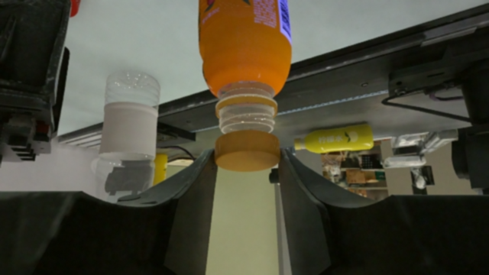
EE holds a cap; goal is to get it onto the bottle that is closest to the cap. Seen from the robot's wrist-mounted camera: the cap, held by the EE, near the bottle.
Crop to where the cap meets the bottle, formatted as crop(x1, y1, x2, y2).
crop(210, 100, 310, 200)
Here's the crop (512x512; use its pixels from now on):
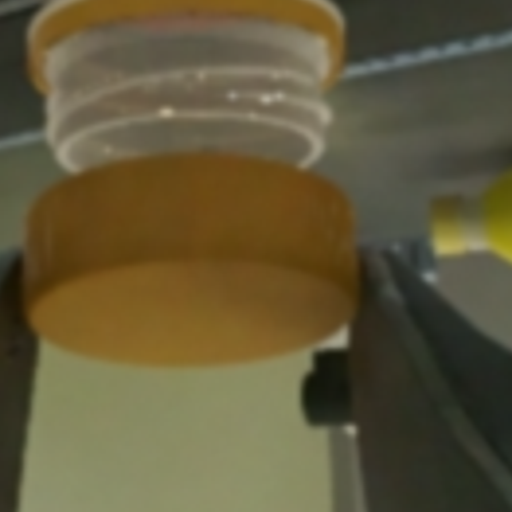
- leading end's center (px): (188, 227)
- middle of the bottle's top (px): (189, 156)
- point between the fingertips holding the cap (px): (190, 240)
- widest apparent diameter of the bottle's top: 269 px
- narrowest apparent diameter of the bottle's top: 74 px
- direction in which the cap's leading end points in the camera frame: [-0.02, -0.90, 0.43]
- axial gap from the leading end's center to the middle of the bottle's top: 10 mm
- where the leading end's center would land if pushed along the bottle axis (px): (186, 151)

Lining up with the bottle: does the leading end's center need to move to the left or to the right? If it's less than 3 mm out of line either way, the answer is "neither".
neither

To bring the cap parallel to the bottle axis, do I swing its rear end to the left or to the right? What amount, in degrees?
0°

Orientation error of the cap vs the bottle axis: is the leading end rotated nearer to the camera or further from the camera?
further

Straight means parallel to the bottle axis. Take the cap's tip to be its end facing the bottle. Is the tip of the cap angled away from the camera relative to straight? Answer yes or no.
yes
